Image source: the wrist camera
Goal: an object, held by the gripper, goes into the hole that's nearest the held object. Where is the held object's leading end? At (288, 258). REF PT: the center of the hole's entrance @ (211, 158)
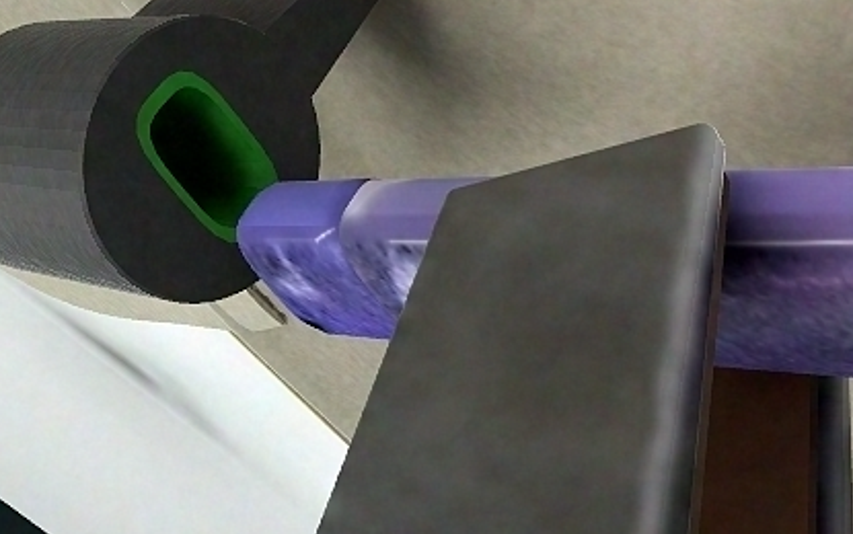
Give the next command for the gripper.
Swing the object's back end 4.6° down in the image, pivoting on its leading end. Shift the object 12 mm up in the image and 5 mm away from the camera. Then guide it straight in.
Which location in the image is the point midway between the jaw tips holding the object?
(650, 285)
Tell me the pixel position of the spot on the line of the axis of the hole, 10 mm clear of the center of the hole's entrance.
(255, 162)
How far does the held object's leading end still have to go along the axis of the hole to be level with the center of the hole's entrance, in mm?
26 mm
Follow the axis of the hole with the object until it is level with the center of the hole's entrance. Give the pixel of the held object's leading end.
(166, 239)
